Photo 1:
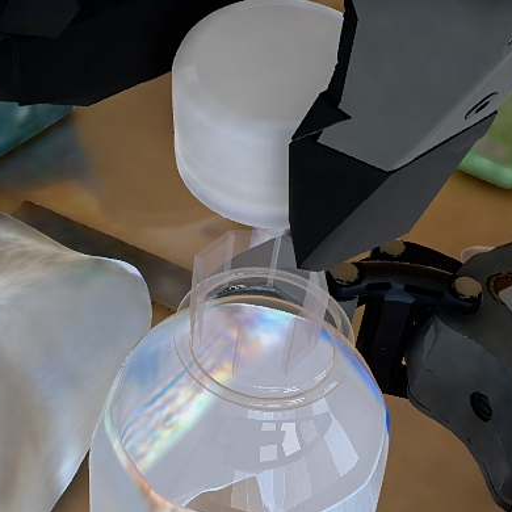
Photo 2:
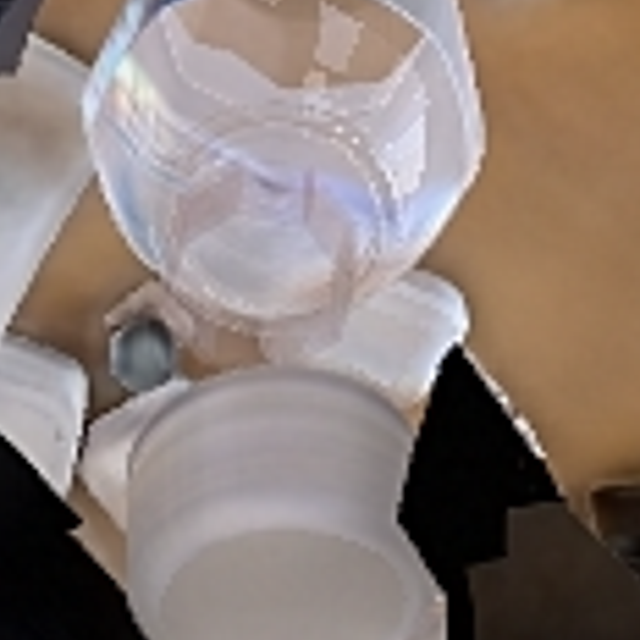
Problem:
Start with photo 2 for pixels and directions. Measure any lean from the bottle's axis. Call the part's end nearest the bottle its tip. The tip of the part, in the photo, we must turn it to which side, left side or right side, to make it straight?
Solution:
right
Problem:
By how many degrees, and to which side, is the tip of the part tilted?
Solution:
6° to the left
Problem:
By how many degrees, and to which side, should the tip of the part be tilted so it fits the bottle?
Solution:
6° to the right
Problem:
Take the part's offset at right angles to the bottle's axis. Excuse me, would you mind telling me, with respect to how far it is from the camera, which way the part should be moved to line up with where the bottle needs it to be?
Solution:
Nearer the camera
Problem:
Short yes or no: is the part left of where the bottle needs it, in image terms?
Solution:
No
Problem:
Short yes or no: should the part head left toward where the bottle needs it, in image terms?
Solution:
Yes
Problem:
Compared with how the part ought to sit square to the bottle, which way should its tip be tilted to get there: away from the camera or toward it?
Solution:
Away from the camera
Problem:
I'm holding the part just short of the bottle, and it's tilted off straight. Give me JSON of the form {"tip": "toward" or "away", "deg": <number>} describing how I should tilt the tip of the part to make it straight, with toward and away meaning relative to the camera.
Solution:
{"tip": "away", "deg": 8}
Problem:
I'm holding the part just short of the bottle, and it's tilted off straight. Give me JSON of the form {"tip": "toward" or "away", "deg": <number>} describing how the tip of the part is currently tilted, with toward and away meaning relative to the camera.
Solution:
{"tip": "toward", "deg": 8}
